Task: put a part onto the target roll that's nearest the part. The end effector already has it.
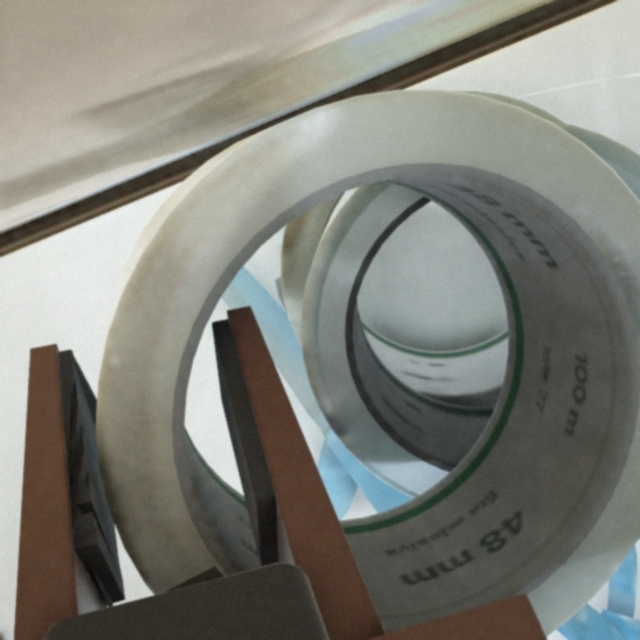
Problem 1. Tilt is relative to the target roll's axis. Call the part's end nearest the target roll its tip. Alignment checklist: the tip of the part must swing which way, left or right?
right

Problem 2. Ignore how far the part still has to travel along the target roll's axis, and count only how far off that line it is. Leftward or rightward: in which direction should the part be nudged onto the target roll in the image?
Rightward

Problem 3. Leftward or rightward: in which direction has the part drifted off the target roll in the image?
Leftward

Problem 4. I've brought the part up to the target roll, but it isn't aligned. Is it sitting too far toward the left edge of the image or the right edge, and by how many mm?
The left edge, 37.7 mm

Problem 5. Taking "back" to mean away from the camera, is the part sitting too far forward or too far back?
too far forward

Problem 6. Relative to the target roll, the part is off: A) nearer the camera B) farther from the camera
A

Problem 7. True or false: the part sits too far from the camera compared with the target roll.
False
